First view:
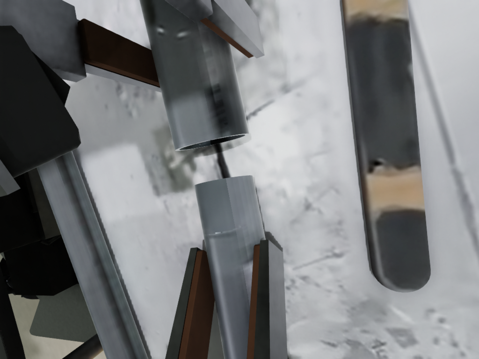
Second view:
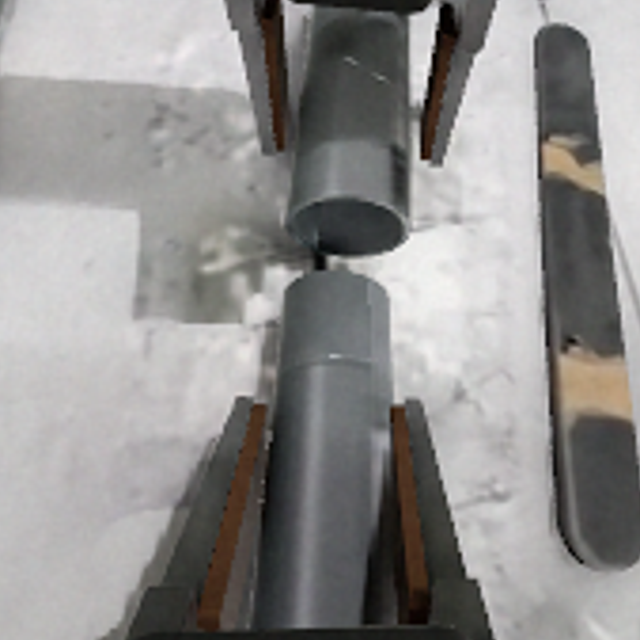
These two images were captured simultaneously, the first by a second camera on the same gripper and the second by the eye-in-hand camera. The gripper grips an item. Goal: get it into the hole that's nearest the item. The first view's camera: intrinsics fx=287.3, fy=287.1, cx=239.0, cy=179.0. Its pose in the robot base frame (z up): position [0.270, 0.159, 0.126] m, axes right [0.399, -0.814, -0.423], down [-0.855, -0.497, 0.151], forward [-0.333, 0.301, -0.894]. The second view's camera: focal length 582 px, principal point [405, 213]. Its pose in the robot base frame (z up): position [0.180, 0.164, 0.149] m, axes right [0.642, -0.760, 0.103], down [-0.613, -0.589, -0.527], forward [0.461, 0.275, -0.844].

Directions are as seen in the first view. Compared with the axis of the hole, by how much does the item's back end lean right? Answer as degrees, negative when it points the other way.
-4
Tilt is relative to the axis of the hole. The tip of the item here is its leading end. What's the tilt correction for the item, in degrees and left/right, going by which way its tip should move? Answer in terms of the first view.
4° left
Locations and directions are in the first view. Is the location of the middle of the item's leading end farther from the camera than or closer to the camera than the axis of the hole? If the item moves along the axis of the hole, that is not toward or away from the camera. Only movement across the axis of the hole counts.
farther
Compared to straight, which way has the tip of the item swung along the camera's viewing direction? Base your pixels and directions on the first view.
Away from the camera
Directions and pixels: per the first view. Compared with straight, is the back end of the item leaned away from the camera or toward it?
Toward the camera
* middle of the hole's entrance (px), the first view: [212, 141]
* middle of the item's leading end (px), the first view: [223, 180]
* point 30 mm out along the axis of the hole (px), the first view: [228, 207]
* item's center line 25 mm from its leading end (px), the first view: [232, 235]
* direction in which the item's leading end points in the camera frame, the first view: [-0.17, -0.98, 0.07]
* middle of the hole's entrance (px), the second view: [348, 227]
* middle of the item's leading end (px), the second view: [336, 300]
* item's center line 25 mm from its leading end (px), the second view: [331, 397]
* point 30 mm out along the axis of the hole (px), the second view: [341, 339]
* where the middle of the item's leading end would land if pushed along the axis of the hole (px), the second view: [341, 236]
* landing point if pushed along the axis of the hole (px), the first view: [214, 141]
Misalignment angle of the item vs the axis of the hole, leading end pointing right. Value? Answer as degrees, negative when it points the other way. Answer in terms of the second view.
-1
